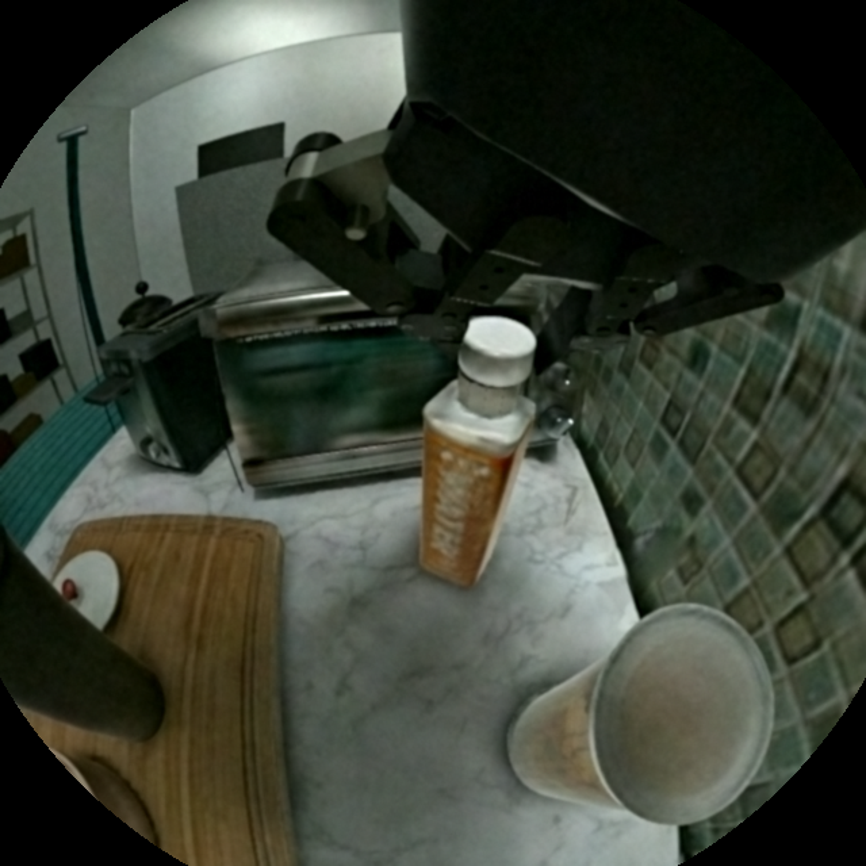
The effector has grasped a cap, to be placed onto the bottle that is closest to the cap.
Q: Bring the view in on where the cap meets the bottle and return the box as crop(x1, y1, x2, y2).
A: crop(440, 310, 580, 450)
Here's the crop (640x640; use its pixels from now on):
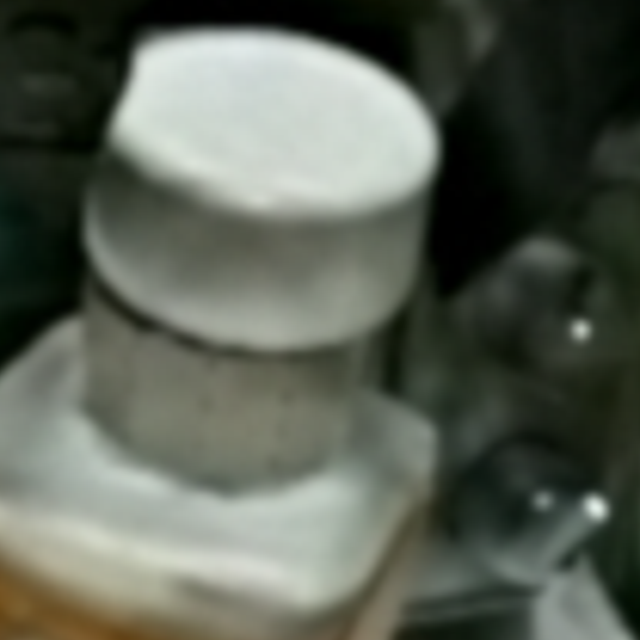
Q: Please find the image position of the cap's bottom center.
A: [250, 248]
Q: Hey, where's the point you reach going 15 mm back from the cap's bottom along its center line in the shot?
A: [266, 149]
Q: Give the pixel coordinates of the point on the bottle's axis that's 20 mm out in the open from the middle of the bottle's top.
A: [252, 142]
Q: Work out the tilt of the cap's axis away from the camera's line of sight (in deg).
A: 55
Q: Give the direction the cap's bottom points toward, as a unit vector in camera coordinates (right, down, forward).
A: [-0.02, 0.67, 0.74]
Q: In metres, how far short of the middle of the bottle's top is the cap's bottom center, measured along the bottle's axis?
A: 0.005 m
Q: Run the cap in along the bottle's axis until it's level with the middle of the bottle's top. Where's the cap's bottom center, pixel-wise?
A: [244, 283]
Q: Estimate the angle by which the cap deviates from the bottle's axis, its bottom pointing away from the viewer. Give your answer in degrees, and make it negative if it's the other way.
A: 11
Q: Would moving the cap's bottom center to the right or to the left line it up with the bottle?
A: Left
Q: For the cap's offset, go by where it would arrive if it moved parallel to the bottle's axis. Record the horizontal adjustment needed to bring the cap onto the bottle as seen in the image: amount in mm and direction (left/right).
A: 2 mm left
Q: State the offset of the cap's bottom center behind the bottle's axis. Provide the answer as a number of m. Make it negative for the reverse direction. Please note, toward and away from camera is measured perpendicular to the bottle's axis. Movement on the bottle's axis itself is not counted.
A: 0.002
